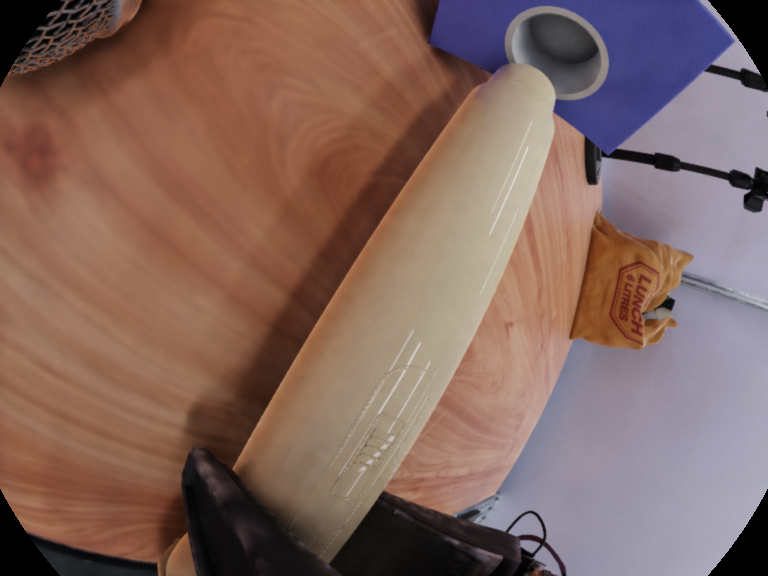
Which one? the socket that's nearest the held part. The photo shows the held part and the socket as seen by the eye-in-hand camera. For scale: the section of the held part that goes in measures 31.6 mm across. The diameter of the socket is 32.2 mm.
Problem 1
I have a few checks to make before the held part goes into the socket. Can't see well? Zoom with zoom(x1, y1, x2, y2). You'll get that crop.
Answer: zoom(298, 0, 768, 470)
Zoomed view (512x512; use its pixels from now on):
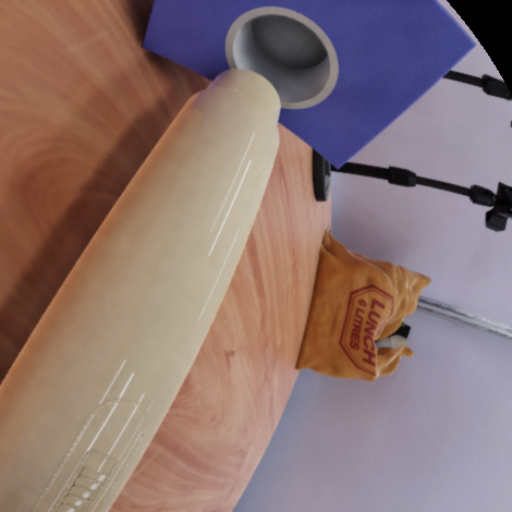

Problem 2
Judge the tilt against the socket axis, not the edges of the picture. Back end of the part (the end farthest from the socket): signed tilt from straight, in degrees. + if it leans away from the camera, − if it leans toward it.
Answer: 2.9°

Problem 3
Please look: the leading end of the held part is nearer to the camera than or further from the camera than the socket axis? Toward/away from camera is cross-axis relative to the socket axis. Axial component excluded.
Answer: Further

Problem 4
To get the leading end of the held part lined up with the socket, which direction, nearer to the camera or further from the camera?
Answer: Nearer

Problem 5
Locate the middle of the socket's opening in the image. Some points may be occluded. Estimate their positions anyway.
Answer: (280, 60)

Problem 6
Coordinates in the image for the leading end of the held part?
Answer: (246, 98)

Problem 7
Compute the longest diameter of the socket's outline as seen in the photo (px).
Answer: 103 px

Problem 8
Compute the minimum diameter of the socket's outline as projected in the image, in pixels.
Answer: 81 px

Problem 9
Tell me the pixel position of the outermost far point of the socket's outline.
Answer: (263, 95)

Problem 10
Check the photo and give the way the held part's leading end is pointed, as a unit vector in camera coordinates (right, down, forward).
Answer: [0.50, -0.85, 0.17]

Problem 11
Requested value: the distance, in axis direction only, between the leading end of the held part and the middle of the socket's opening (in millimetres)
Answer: 3.5 mm

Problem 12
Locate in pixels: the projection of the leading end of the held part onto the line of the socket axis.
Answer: (279, 63)

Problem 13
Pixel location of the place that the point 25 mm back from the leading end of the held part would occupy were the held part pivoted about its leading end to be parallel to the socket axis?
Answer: (227, 134)

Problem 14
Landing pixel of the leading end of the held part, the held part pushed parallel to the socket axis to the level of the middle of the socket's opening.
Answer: (248, 94)
